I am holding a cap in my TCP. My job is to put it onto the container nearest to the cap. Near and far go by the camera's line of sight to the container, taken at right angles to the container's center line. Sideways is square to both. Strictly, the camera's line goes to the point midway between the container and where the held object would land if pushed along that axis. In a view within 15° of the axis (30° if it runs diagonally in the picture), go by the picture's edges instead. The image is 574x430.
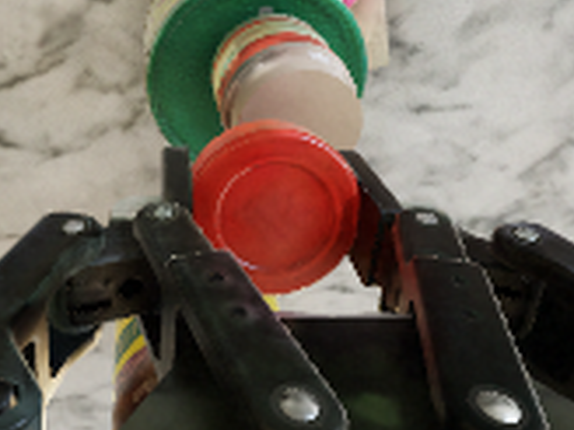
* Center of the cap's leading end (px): (265, 198)
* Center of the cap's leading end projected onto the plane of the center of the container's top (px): (247, 148)
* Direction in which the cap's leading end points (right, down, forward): [-0.03, -0.24, 0.97]
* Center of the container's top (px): (300, 129)
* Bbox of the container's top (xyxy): [236, 69, 363, 184]
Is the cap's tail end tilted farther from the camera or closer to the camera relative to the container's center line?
Closer
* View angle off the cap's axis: 22°
